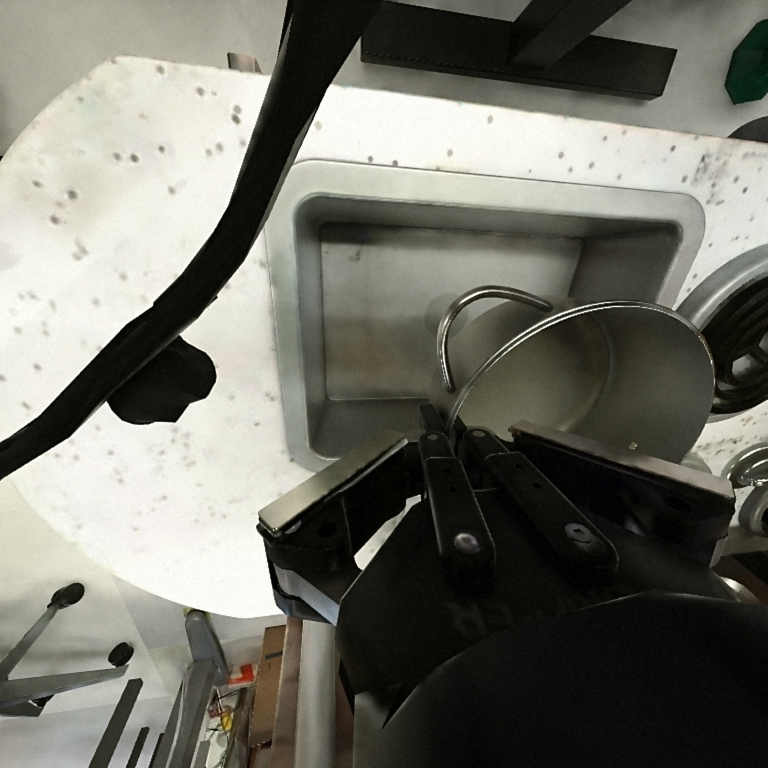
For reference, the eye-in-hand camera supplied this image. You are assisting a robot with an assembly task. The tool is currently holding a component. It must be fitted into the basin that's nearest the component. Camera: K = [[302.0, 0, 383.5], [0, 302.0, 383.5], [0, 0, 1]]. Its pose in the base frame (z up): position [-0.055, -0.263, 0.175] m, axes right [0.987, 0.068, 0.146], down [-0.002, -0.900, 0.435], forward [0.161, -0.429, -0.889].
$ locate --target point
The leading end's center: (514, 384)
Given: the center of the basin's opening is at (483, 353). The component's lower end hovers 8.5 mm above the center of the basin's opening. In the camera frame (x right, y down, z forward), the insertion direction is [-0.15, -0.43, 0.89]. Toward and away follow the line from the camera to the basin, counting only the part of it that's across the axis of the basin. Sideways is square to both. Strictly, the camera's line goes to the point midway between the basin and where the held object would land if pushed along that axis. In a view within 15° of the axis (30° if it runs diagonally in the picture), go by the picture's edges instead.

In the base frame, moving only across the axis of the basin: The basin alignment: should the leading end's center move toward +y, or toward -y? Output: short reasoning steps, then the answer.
Move toward the bottom of the picture ≈ -3.4 mm, along [-0.56, -0.83, 0.00]
Move away from the viewer ≈ -28.5 mm, along [0.83, -0.56, 0.00]
y: -3.4 × -0.83 + -28.5 × -0.56 = 18.8 mm
Final answer: +y
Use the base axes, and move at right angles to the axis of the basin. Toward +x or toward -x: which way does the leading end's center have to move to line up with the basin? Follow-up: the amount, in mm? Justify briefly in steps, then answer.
Move toward the bottom of the picture ≈ -3.4 mm, along [-0.56, -0.83, 0.00]
Move away from the viewer ≈ -28.5 mm, along [0.83, -0.56, 0.00]
x: -3.4 × -0.56 + -28.5 × 0.83 = -21.8 mm
Final answer: 21.8 mm -x
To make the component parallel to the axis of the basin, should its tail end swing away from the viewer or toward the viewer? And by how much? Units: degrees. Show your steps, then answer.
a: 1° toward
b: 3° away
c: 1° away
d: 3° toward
Leading end at (514, 384)
50 mm back along its center line: (561, 427)
If it were straight, that would be at (566, 427)
The difference has a component of 3.8 px toward the viewer
At about 1.41 px/mm, that's 3.8 / 1.41 = 2.7 mm
Its tail end leans asin(2.7 / 50) = 3° that way, so its leading end points away from the viewer
Final answer: b
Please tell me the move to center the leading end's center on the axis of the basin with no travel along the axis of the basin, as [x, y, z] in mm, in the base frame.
[-21.8, 18.6, 0.0]
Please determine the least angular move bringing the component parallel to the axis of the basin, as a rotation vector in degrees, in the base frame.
[1, 3, 0]
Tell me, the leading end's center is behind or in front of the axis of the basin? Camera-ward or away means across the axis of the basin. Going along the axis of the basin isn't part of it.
Behind
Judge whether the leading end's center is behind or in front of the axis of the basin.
Behind
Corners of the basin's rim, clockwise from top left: (292, 194), (690, 224), (594, 445), (310, 461)
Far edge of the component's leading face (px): (561, 423)
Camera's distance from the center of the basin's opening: 20.6 cm
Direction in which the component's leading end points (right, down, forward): [-0.09, -0.43, 0.90]
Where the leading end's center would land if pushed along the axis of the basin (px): (507, 379)
